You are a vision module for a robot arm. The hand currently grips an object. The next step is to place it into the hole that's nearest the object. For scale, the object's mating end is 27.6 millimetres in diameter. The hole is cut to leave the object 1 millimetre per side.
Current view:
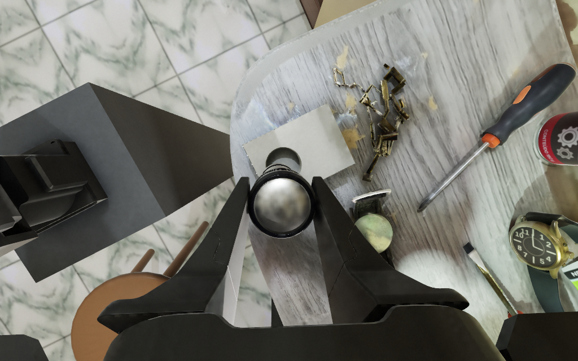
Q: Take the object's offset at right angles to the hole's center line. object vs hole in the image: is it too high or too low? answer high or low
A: low

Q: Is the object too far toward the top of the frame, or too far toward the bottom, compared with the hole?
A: Too far toward the bottom

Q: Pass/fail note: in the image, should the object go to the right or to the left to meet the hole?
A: To the right

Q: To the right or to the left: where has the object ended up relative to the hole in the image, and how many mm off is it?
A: To the left, 4 mm

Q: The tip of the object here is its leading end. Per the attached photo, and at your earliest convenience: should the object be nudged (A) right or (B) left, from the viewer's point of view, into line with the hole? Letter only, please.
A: A
